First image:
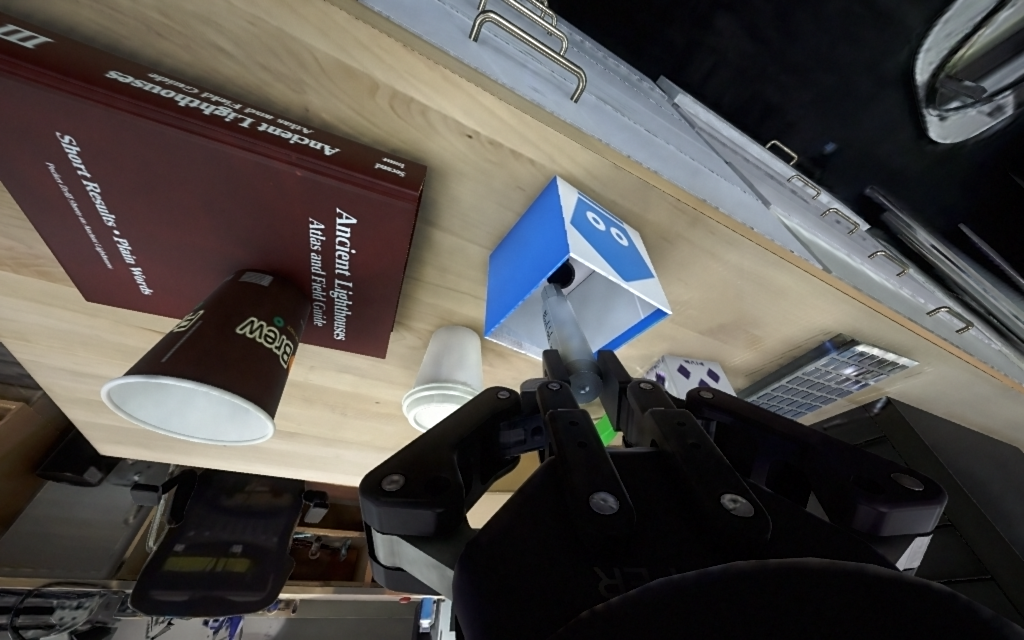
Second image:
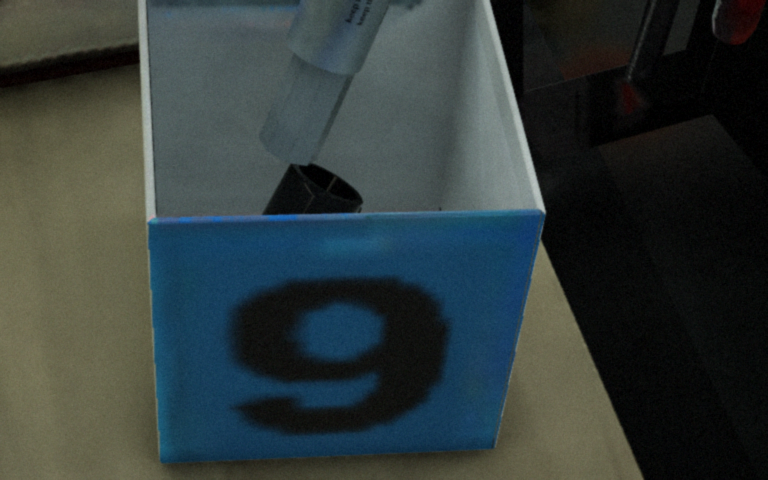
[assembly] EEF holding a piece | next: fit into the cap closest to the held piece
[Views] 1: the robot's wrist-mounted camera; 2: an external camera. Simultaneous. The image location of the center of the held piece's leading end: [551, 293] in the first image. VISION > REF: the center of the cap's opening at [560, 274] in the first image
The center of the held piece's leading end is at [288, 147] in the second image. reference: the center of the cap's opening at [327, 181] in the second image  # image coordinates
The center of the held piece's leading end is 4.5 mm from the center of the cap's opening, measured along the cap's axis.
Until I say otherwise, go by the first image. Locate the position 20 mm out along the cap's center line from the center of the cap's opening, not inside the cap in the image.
[563, 275]

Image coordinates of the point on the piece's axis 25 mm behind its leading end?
[556, 305]

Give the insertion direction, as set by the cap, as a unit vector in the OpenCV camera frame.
[0.02, -0.17, 0.98]

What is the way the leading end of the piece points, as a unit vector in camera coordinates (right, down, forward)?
[-0.02, -0.40, 0.91]

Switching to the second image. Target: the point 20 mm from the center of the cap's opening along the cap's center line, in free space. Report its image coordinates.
[364, 118]

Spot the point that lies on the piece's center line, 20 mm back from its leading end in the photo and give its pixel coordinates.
[315, 83]

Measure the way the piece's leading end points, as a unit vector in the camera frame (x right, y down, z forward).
[-0.38, 0.79, 0.48]

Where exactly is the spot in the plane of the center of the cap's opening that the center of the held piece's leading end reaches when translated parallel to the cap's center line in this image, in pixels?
[279, 162]

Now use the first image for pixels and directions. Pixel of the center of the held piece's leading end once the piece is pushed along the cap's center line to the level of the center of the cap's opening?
[551, 293]

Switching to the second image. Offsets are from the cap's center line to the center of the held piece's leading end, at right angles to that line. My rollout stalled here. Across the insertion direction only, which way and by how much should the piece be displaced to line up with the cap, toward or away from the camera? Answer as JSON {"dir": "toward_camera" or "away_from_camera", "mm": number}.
{"dir": "away_from_camera", "mm": 7.8}

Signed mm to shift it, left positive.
-13.6 mm

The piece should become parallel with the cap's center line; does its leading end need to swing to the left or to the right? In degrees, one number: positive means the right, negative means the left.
-6

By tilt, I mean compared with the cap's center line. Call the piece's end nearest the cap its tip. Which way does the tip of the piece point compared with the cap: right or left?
Right

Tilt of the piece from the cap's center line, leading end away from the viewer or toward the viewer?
away

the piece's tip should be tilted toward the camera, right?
yes

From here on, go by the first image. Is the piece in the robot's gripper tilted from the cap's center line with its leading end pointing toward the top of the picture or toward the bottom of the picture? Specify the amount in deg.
14° up
